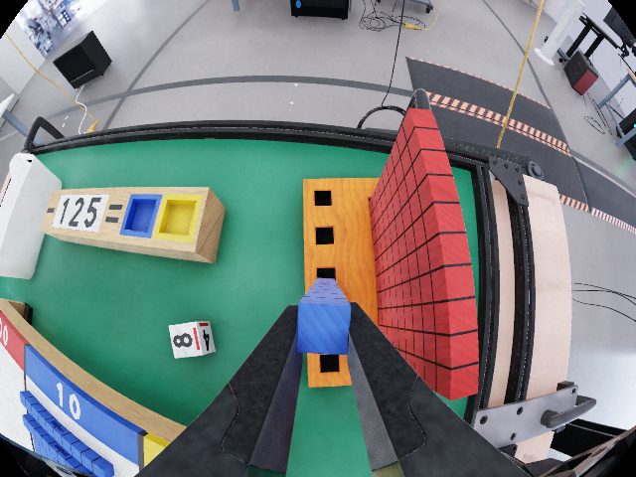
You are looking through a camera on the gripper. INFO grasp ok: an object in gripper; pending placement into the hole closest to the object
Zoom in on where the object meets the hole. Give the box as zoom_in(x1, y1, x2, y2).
zoom_in(280, 230, 380, 330)
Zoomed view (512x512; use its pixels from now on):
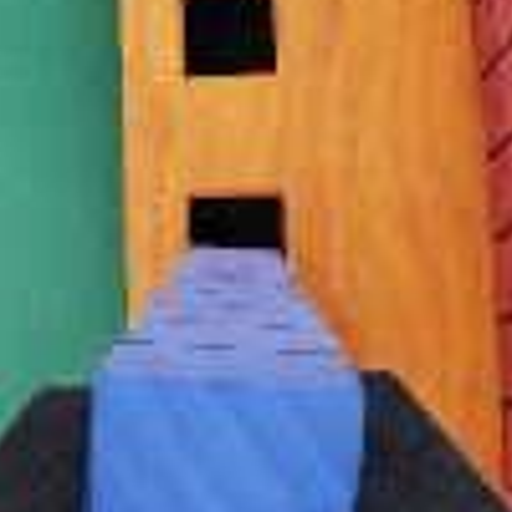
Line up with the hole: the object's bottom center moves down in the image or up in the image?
up
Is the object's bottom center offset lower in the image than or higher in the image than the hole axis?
lower
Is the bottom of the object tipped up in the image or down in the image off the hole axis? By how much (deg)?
up, 11 degrees
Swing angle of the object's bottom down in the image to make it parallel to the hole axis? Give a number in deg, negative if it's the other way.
11
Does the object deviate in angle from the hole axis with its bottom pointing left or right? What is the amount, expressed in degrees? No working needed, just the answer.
right, 2 degrees
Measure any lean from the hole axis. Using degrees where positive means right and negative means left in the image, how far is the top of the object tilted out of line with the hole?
-2°
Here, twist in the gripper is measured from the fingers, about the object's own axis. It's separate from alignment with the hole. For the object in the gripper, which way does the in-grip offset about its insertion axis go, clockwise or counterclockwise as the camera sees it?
clockwise
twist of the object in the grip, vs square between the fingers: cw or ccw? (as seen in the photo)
cw
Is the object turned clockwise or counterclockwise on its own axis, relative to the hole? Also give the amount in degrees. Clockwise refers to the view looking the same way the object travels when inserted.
clockwise, 5 degrees
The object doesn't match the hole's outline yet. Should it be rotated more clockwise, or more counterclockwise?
It should be rotated more counterclockwise.
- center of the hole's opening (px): [238, 242]
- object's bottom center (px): [232, 292]
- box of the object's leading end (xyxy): [185, 246, 280, 339]
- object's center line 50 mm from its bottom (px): [231, 327]
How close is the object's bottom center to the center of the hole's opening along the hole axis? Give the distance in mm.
Unclear from nearly end-on: roughly 2 to 24 mm. A look from the side would help.
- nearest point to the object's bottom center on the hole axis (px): [239, 237]
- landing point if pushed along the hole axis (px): [231, 296]
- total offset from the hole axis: 8.9 mm
